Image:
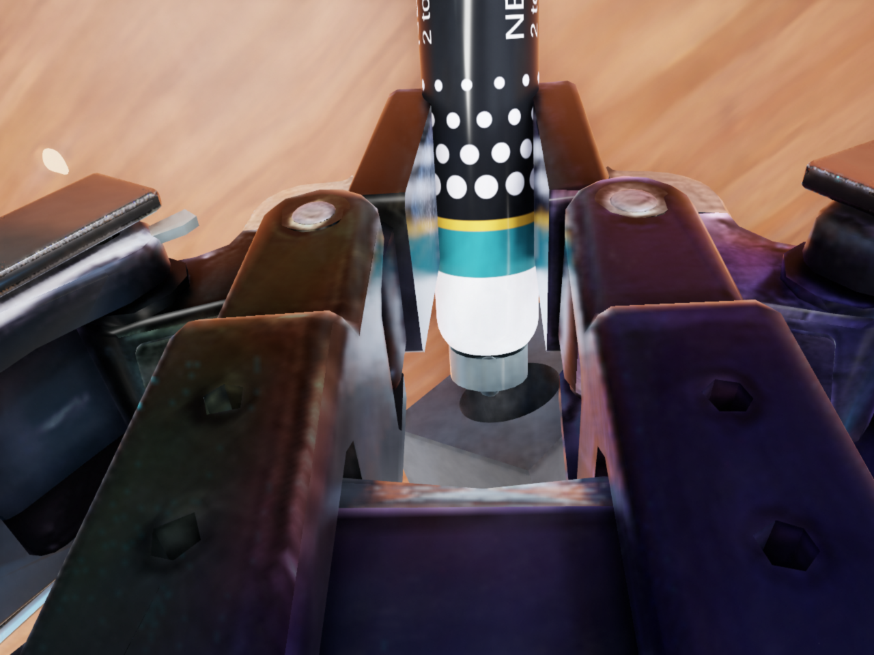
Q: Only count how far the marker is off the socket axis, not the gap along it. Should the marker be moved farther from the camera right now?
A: Yes

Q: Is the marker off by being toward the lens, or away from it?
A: Toward the lens, 1.6 mm.

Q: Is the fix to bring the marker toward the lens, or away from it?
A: Away from the lens, 1.6 mm.

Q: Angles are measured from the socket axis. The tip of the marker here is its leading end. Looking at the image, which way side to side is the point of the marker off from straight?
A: Left

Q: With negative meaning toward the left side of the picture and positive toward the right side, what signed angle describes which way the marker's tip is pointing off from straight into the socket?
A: -15°

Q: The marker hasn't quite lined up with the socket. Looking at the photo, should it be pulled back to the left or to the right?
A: It should be pulled back to the right.

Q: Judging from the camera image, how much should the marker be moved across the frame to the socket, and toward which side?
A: 3.4 mm toward the right

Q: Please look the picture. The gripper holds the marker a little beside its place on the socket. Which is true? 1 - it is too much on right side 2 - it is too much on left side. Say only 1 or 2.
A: 2
